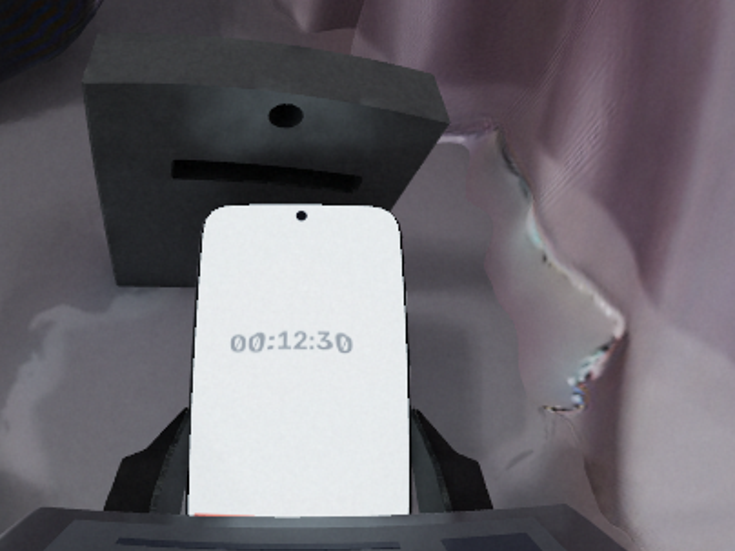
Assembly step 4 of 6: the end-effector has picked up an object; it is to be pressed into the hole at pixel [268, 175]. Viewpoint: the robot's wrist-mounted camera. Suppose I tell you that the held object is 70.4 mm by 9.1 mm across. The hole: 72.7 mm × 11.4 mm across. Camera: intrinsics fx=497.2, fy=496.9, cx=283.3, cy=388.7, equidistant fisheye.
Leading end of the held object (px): (301, 208)
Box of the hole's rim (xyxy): [170, 159, 364, 194]
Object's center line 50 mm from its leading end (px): (300, 341)
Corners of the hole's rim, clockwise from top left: (171, 159), (364, 176), (355, 194), (170, 178)
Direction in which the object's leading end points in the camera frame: [0.02, -0.98, 0.18]
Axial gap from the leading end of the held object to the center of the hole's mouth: 16.4 mm
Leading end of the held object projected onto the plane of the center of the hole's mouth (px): (298, 173)
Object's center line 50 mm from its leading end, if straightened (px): (311, 336)
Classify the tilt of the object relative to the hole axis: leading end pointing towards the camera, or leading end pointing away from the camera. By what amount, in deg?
Towards, 5 deg
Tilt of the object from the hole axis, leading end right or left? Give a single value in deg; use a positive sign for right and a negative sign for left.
4
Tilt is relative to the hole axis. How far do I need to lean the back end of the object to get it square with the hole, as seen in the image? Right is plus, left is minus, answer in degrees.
4°
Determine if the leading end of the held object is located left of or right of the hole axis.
Right
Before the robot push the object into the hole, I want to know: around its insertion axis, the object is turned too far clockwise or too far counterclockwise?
Too far counterclockwise
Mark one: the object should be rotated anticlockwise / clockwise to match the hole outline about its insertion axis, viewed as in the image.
clockwise
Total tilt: 7 deg
